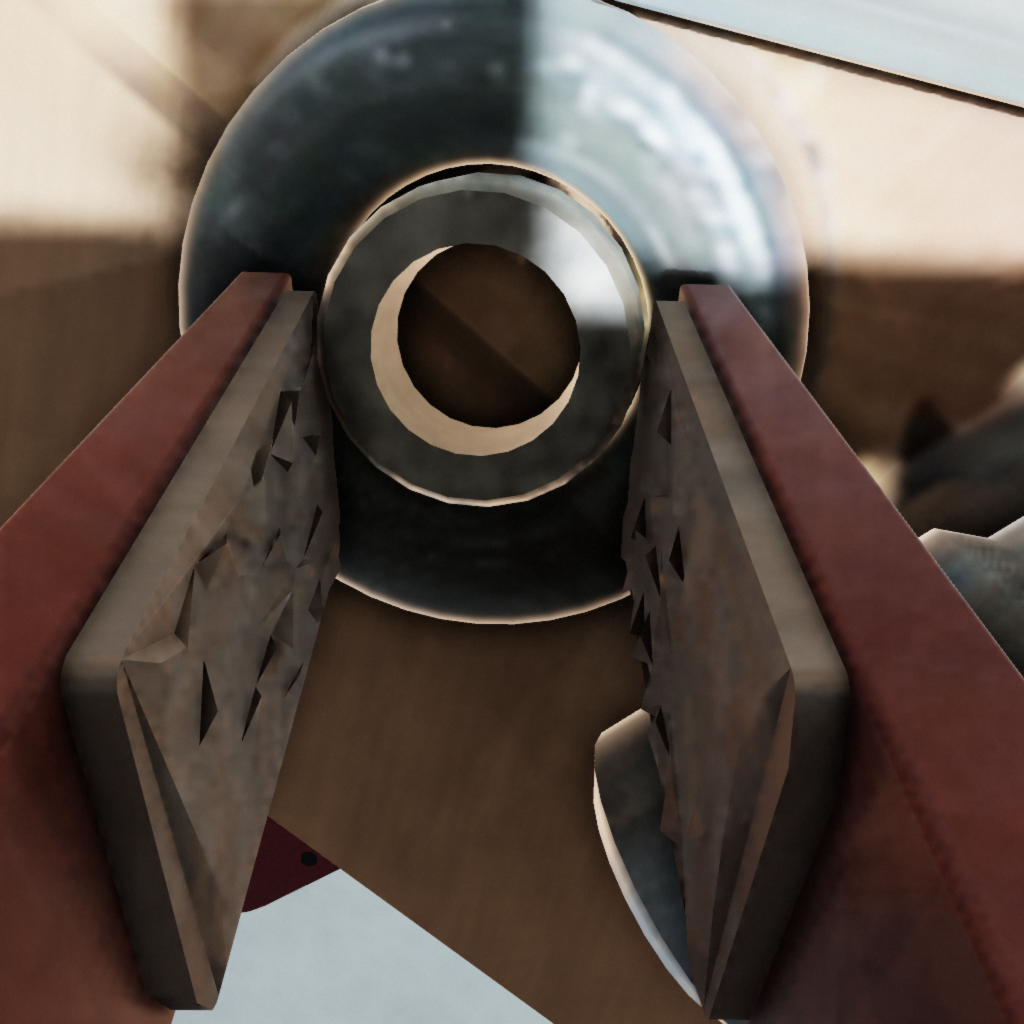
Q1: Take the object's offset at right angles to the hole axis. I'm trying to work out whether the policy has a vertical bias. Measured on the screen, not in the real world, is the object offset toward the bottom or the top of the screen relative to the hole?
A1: Top

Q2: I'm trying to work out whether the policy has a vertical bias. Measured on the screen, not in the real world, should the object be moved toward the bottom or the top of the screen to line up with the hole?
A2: Bottom

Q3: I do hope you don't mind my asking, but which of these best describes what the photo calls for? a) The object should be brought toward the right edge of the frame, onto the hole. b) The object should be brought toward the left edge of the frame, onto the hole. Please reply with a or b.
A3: b

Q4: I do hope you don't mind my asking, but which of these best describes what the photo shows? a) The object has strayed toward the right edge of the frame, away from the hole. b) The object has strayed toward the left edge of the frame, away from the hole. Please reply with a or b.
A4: a

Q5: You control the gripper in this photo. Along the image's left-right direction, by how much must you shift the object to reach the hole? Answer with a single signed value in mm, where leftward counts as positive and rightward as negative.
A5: +1 mm
